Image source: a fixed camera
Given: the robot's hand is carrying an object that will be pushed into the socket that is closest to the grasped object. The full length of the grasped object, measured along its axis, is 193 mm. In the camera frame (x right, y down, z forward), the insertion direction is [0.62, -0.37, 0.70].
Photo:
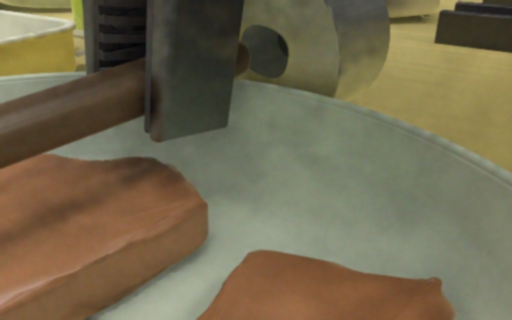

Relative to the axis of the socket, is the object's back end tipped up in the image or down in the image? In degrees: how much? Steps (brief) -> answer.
Leading end at (238, 53)
50 mm back along its center line: (87, 103)
If it were straight, that would be at (87, 101)
The difference has a component of 1.9 px down in the image
At about 4.8 px/mm, that's 1.9 / 4.8 = 0.4 mm
Its back end leans asin(0.4 / 50) = 0° that way
So: 0 degrees

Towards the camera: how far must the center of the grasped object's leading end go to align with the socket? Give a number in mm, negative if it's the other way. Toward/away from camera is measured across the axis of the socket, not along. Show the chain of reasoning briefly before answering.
Leading end at (238, 53), socket at (263, 51)
Gap along the axis ≈ 10.9 mm
Pushed straight in, it lands at (260, 46)
Its miss has a component of 1.2 px farther from the camera
Scale that way ≈ 2.52 px/mm
Offset = 1.2 / 2.52 = 0.5 mm
So: 0.5

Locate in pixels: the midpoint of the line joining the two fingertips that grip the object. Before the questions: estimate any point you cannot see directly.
(159, 119)

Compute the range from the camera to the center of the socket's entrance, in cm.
14.4 cm
